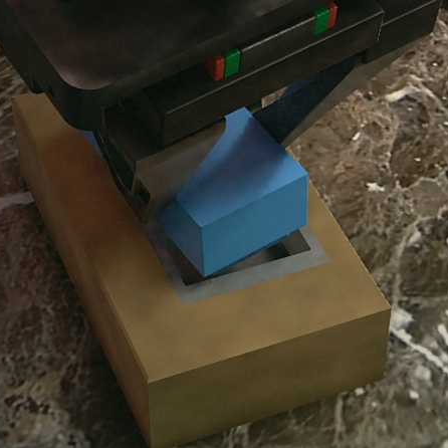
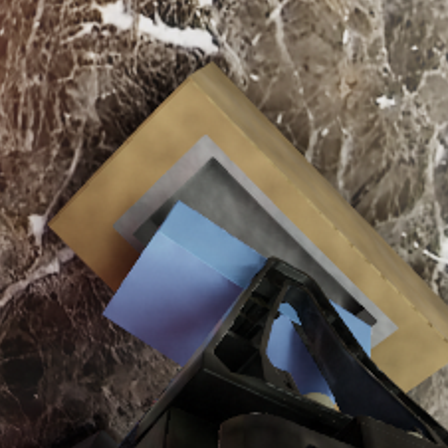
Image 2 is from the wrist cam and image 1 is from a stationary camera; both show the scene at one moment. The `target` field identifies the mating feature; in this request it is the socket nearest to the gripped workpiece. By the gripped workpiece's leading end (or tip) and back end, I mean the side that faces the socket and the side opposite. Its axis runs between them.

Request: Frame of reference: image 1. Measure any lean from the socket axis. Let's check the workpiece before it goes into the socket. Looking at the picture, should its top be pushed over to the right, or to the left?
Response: Right
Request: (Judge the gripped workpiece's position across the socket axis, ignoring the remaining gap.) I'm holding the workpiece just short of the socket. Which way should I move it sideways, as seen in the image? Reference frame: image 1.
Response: Right.
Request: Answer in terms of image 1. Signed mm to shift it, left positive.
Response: -3.0 mm
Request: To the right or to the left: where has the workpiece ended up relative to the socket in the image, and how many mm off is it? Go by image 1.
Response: To the left, 3.0 mm
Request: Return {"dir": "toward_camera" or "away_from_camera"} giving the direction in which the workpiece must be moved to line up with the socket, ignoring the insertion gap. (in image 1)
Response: {"dir": "away_from_camera"}
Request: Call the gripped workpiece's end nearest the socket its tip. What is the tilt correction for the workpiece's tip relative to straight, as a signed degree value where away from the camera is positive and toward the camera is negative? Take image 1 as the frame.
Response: -4°
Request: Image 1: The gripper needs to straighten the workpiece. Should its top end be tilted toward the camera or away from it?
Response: away
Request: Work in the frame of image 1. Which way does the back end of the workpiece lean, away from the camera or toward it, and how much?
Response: Toward the camera, 4 degrees.
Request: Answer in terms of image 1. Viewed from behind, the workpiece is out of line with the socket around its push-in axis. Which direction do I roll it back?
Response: Clockwise
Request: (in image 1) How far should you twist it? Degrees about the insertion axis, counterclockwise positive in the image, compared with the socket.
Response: -11
